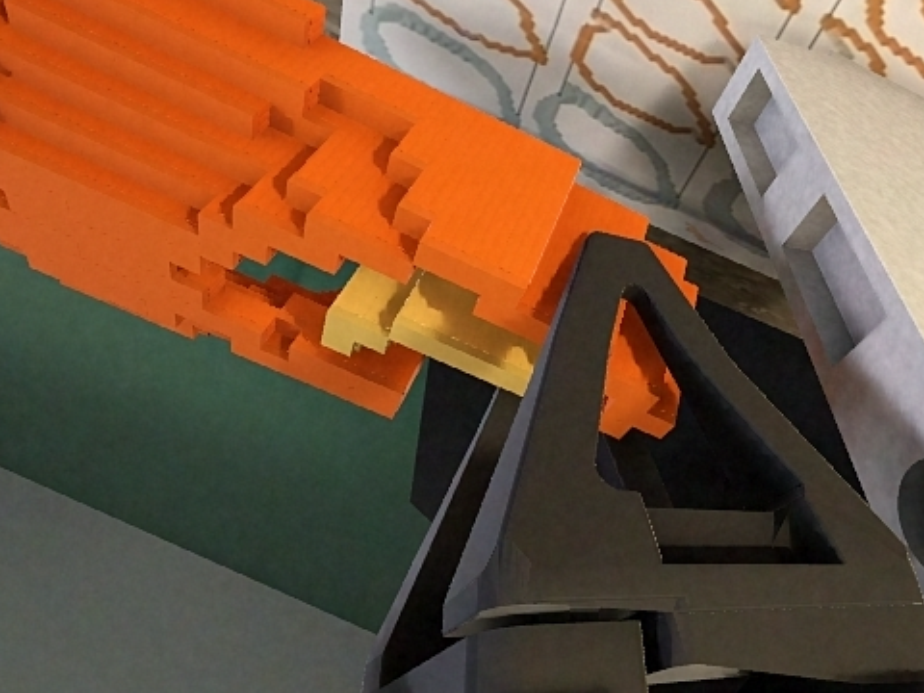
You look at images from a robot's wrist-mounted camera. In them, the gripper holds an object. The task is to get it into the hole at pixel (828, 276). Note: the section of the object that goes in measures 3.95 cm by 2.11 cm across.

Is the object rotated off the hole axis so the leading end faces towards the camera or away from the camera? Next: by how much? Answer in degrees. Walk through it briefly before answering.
If it were straight, the object would be seen about 62° from end-on
It's seen about 73° from end-on
Its back end leans 73 - 62 = 11° away from the camera, so its leading end points towards the camera
=> towards, 11°
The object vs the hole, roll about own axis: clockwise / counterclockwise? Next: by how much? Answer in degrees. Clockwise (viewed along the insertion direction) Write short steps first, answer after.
Across its leading end, its midline runs from x=668, y=432 to x=692, y=295
Matched to the hole, that would run from x=671, y=430 to x=690, y=297
So it's rolled about 4° clockwise
=> clockwise, 4°
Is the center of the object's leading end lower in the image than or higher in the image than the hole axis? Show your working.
Leading end at x=681, y=357, hole at x=828, y=276
Gap along the axis ≈ 40.4 mm
Pushed straight in, it lands at x=820, y=369
Its miss has a component of 92.7 px down in the image
Scale that way ≈ 3.89 px/mm
Offset = 92.7 / 3.89 = 23.8 mm
=> lower
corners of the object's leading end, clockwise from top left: x=699, y=287, x=676, y=425, x=661, y=439, x=686, y=302
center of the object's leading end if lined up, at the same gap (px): x=692, y=256
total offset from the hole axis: 23.8 mm
